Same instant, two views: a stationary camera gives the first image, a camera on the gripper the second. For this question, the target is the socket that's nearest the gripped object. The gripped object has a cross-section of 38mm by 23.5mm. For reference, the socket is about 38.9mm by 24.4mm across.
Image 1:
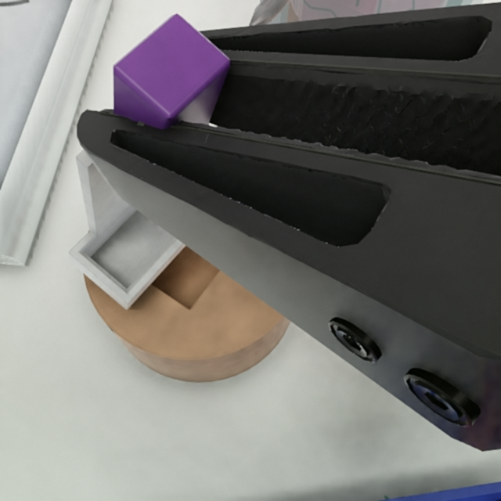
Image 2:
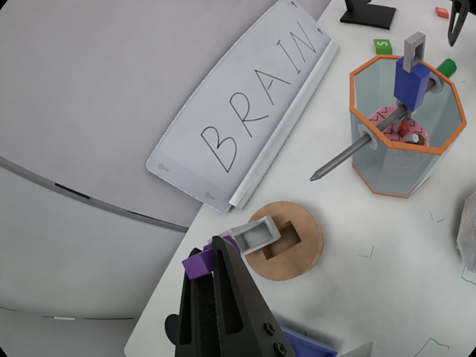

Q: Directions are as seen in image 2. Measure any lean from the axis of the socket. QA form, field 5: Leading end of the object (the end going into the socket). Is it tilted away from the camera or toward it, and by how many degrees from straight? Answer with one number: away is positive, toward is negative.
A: 11°
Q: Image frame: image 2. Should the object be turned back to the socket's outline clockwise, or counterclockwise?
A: counterclockwise
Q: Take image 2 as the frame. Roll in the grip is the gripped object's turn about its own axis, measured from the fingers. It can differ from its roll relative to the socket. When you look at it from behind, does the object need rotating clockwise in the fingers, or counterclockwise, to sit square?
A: counterclockwise
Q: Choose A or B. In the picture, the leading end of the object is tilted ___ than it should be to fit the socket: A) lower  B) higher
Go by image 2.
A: B
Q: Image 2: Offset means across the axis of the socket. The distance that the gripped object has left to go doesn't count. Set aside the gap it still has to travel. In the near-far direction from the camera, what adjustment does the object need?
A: Move it nearer the camera.
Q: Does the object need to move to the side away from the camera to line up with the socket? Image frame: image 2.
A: No
